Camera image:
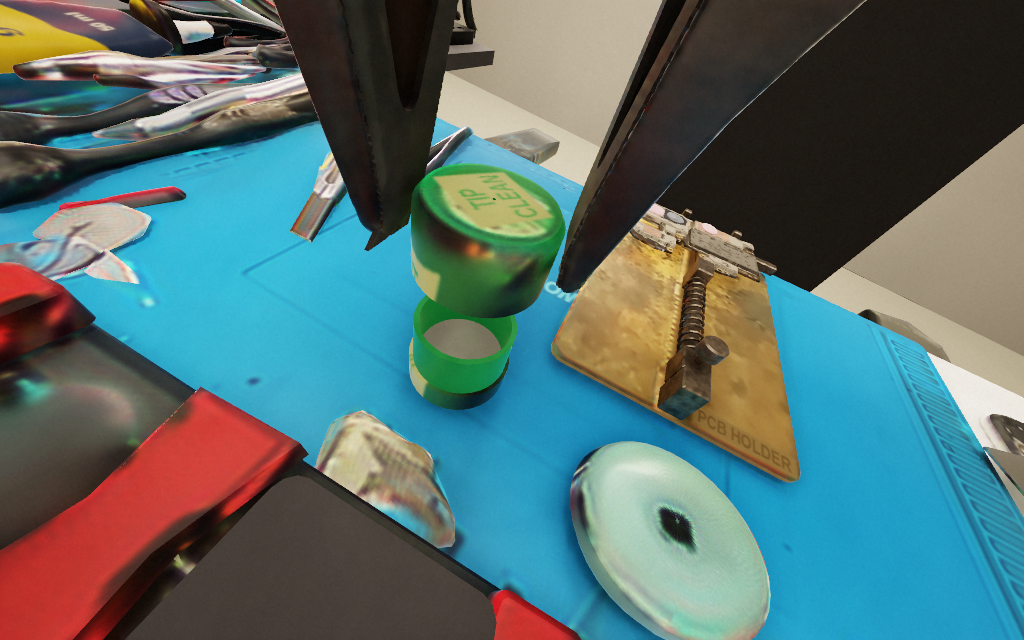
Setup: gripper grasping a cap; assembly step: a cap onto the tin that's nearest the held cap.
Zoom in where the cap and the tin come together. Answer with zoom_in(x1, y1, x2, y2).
zoom_in(330, 180, 590, 440)
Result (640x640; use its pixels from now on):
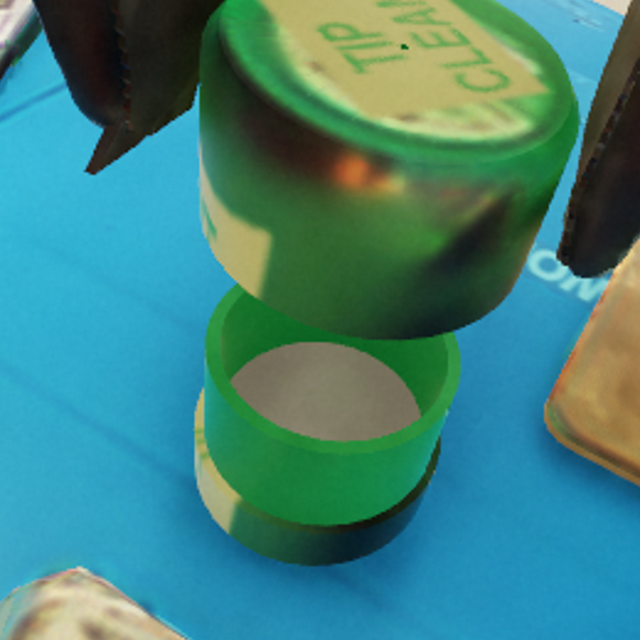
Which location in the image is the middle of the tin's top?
x=337, y=346
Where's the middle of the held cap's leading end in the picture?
x=369, y=214
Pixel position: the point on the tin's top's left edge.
x=207, y=320
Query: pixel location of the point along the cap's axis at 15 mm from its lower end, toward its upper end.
x=399, y=70
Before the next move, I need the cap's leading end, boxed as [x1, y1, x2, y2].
[199, 114, 525, 340]
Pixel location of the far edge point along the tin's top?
x=355, y=259
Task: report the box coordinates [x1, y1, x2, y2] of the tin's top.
[205, 257, 460, 454]
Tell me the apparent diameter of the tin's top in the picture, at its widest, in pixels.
259 px
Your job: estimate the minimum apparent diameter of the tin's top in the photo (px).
194 px
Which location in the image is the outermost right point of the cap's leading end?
x=525, y=249
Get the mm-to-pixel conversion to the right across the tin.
9.8
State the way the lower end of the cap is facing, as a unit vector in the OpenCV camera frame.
[-0.23, 0.63, 0.75]
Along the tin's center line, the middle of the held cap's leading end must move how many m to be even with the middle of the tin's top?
0.0153 m
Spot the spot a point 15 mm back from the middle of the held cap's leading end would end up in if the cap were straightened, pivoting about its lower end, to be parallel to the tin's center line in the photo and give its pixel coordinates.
x=399, y=68
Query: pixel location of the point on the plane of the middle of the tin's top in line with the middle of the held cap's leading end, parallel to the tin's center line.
x=346, y=324
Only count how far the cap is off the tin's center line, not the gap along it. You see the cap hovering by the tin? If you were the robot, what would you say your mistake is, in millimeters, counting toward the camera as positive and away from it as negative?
-3.1 mm
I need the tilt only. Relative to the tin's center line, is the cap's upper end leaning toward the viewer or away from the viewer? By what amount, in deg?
Toward, 1 degree
